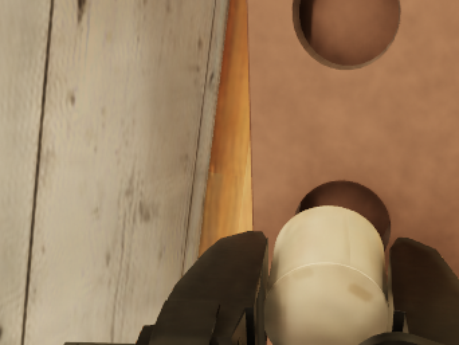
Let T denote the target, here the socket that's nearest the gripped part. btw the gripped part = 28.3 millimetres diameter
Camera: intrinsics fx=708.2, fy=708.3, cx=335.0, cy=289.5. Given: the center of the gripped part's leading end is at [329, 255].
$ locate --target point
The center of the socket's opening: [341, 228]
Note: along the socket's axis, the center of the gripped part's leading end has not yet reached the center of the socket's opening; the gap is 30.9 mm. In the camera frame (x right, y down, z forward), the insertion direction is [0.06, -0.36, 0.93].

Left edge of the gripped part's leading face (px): [274, 246]
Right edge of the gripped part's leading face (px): [382, 264]
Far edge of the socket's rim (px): [332, 273]
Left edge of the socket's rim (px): [293, 219]
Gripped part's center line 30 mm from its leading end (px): [326, 318]
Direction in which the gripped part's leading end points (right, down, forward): [0.01, -0.51, 0.86]
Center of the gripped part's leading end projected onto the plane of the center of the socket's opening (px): [336, 222]
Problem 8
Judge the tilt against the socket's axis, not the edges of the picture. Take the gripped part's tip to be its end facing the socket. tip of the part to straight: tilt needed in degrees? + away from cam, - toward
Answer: +9°
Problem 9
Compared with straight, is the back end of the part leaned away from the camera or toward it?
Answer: Away from the camera
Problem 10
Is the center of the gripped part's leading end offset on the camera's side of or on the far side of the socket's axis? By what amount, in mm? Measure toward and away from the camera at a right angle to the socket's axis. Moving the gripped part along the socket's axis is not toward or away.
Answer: Camera's side, 2 mm
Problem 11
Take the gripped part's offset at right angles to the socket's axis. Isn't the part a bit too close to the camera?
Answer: Yes
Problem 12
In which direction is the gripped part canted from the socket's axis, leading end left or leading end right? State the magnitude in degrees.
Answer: Left, 4°
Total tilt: 10°
